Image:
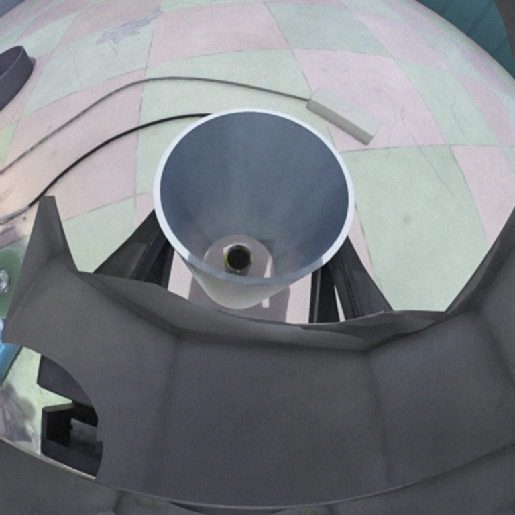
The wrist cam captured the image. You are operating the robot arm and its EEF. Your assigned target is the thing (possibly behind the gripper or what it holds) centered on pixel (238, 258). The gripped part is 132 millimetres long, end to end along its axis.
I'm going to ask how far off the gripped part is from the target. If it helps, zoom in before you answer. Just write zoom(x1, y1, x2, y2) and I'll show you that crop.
zoom(170, 190, 290, 310)
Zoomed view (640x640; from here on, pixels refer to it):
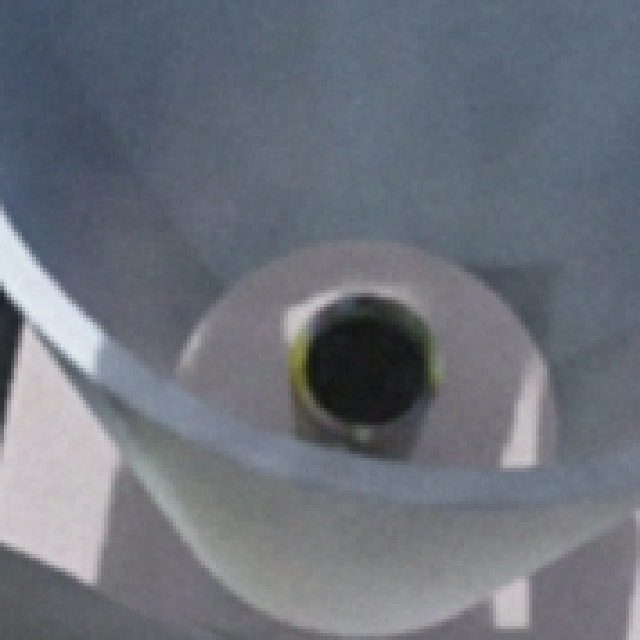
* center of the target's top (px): (365, 365)
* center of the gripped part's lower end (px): (362, 426)
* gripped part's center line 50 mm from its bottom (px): (382, 337)
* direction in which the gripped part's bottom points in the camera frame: [-0.11, 0.24, 0.96]
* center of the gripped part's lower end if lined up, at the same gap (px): (367, 351)
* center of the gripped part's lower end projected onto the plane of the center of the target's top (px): (361, 438)
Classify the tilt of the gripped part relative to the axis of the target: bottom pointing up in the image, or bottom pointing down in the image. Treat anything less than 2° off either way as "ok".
ok
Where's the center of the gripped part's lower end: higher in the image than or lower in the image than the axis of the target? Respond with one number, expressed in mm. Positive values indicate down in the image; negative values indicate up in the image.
+11.2
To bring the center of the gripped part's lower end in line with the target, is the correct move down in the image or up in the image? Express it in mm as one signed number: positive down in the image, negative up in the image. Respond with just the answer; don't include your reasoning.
-11.2
